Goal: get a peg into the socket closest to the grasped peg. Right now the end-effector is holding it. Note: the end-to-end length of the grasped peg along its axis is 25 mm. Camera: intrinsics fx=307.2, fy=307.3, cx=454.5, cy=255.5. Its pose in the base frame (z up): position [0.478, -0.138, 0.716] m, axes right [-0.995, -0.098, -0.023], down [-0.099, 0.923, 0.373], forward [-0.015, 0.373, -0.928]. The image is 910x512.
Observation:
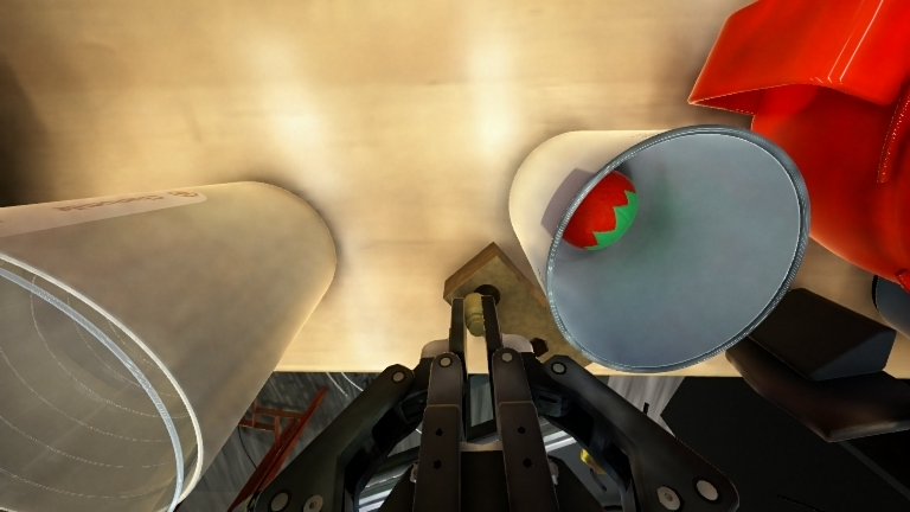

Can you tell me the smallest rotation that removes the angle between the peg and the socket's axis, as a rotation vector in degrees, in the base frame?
[-2, -1, 0]
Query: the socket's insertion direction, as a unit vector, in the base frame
[0.00, 0.00, -1.00]
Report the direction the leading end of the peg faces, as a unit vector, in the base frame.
[-0.01, 0.03, -1.00]
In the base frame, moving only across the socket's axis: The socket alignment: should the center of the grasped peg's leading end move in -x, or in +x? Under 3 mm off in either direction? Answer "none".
-x
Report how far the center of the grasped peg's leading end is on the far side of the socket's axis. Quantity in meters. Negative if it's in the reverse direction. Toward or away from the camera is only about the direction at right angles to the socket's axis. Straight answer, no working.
0.0021
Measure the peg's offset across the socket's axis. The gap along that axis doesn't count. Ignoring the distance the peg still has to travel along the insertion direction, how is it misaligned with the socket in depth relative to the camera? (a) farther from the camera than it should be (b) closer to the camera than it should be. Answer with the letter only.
a
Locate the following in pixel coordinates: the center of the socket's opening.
[486, 296]
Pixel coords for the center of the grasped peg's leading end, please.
[475, 303]
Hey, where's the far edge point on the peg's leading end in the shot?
[476, 313]
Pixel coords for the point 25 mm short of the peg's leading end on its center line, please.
[476, 328]
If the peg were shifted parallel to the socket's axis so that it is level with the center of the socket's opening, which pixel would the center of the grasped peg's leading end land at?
[475, 301]
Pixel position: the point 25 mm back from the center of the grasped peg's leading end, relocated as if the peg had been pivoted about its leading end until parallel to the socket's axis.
[477, 330]
